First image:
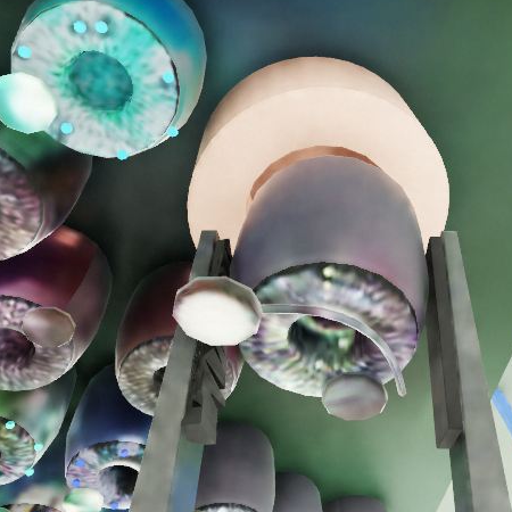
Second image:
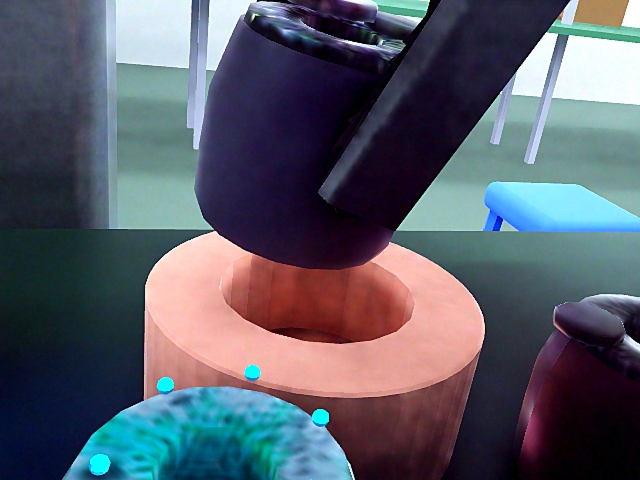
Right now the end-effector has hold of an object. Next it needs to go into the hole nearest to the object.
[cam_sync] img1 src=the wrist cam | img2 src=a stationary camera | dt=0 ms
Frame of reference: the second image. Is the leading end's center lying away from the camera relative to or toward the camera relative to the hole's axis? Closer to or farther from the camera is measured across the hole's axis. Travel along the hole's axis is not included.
Toward
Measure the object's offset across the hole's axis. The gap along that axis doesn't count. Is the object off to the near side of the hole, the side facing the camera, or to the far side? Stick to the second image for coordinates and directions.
near
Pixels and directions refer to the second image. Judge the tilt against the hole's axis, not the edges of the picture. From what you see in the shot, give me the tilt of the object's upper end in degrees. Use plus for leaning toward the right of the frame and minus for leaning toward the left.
8°
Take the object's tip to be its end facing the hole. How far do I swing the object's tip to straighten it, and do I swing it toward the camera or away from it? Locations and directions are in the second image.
5°, toward the camera
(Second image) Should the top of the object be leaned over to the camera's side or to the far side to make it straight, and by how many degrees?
To the far side, 5 degrees.
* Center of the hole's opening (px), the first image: (322, 216)
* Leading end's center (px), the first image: (332, 224)
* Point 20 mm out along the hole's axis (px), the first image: (328, 248)
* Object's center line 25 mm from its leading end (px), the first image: (329, 279)
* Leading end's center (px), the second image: (292, 216)
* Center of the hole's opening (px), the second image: (317, 288)
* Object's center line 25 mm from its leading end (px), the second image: (317, 123)
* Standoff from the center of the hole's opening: 21.4 mm
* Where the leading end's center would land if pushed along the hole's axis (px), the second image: (284, 290)
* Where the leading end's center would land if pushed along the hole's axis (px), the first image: (325, 192)
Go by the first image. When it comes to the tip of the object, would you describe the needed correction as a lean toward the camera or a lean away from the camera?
Away
